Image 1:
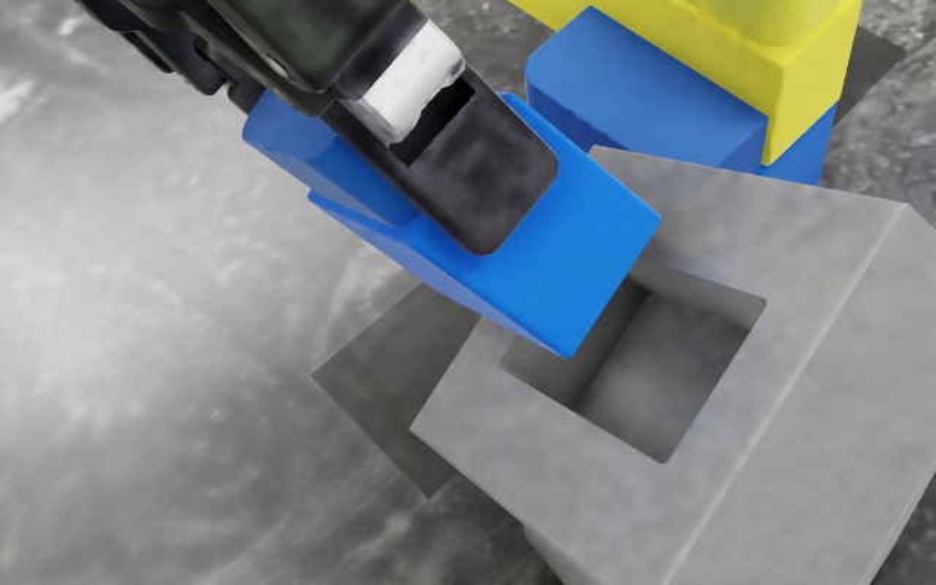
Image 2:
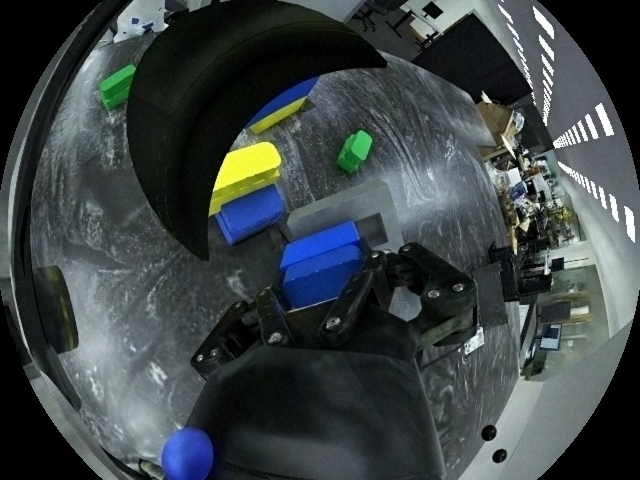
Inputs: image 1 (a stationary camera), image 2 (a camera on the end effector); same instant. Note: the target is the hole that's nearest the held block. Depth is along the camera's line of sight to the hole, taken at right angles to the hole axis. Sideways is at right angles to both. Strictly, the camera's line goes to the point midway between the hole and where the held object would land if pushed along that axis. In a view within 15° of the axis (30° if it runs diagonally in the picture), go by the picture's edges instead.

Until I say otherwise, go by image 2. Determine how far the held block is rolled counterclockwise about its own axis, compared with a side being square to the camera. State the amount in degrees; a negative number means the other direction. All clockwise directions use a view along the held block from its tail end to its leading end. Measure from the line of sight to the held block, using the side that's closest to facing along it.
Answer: +19.3

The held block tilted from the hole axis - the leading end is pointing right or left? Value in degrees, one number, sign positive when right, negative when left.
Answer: +0.8

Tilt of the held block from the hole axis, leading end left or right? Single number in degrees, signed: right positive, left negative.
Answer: +0.8

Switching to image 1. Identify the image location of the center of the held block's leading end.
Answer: x=538, y=258

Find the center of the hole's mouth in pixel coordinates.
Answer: x=616, y=337

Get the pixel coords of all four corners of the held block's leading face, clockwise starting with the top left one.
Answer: x=514, y=177, x=665, y=217, x=569, y=361, x=437, y=292

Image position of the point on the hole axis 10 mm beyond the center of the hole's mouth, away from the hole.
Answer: x=579, y=310

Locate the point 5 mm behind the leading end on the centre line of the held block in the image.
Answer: x=521, y=245

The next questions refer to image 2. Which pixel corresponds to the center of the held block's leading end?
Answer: x=324, y=247

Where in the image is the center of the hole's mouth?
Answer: x=352, y=239

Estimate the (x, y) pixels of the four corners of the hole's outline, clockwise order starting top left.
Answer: x=314, y=236, x=380, y=212, x=388, y=241, x=327, y=264

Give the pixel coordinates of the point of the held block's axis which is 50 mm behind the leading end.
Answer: x=326, y=279

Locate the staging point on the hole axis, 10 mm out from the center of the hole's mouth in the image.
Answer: x=354, y=244

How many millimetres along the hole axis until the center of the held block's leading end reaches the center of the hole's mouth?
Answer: 8.7 mm

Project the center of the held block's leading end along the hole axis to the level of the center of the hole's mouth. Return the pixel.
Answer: x=324, y=243

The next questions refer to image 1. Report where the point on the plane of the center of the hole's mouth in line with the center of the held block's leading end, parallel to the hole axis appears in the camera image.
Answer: x=568, y=280

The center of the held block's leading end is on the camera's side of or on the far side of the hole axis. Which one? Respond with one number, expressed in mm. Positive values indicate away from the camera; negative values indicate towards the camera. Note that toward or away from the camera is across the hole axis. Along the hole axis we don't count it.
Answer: +26.8

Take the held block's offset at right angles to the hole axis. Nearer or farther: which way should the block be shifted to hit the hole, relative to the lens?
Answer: Nearer

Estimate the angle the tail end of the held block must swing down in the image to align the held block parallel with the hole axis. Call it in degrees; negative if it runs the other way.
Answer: +0.6

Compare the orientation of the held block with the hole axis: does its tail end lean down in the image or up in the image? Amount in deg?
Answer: Up, 0.6 degrees
